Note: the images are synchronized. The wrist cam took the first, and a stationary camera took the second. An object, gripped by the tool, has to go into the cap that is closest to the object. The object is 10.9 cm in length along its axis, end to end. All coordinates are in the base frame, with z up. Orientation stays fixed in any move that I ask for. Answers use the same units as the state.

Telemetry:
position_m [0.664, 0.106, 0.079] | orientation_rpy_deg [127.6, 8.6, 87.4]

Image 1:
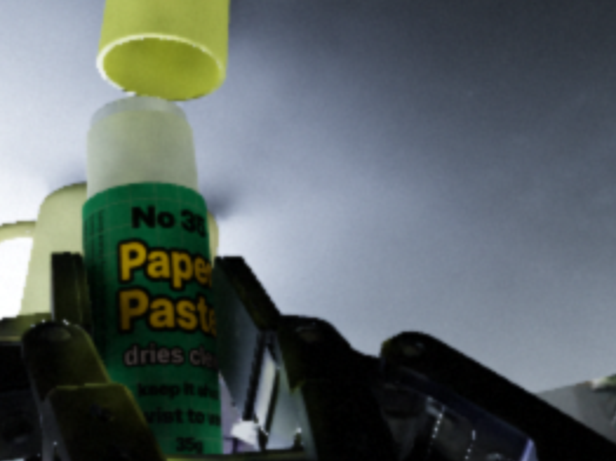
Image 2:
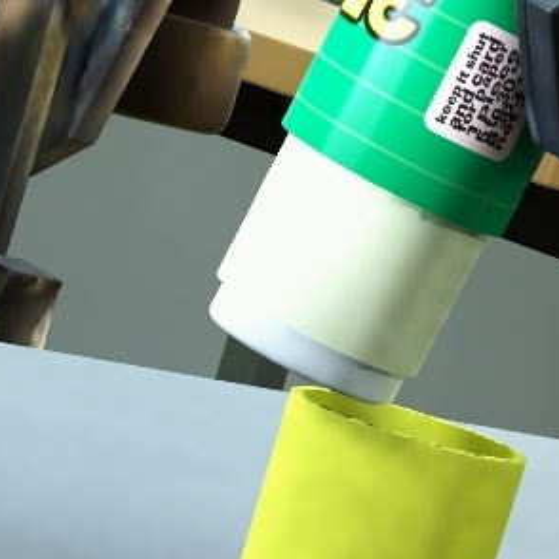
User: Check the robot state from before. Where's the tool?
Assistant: [0.664, 0.106, 0.079]
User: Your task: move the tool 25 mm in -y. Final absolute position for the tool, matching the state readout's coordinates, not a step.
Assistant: [0.664, 0.081, 0.079]
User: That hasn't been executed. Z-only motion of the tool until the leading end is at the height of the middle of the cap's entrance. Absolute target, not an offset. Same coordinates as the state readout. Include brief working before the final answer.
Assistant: Now at [0.664, 0.106, 0.079]
Move by [0.000, 0.000, -0.005]
x: 0.664 + 0.000 = 0.664
y: 0.106 + 0.000 = 0.106
z: 0.079 - 0.005 = 0.074
Answer: [0.664, 0.106, 0.074]
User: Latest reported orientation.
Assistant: [127.6, 8.6, 87.4]
